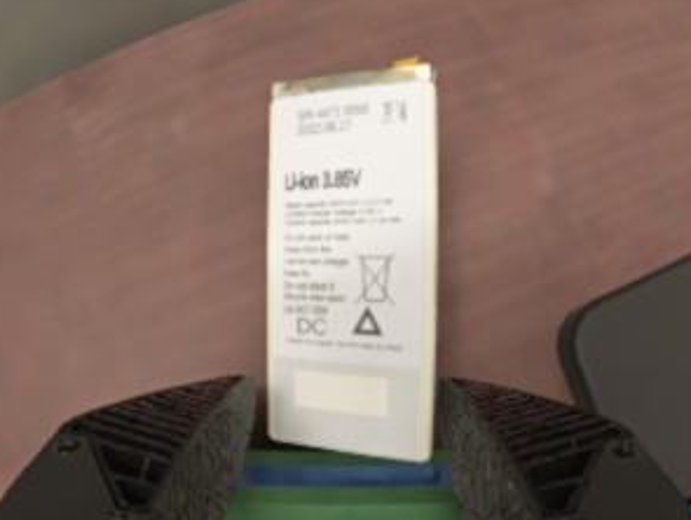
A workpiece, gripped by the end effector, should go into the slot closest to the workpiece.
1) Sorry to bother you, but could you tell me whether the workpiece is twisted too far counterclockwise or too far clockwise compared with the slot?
Clockwise
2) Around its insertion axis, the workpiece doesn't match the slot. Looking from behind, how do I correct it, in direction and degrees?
Counter-clockwise by 24°
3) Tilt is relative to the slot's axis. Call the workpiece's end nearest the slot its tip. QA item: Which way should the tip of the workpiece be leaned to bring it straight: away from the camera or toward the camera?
The tip should be leaned 9° away from the camera.
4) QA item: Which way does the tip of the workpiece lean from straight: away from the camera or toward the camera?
The tip leans 9° toward the camera.
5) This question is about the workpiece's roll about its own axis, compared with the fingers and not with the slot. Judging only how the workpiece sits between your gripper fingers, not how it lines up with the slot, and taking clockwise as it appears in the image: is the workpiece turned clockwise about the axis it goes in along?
Yes
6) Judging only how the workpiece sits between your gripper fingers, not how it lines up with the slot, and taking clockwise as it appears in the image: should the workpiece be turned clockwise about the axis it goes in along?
No
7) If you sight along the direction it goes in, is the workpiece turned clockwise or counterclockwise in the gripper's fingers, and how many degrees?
Clockwise, 24 degrees
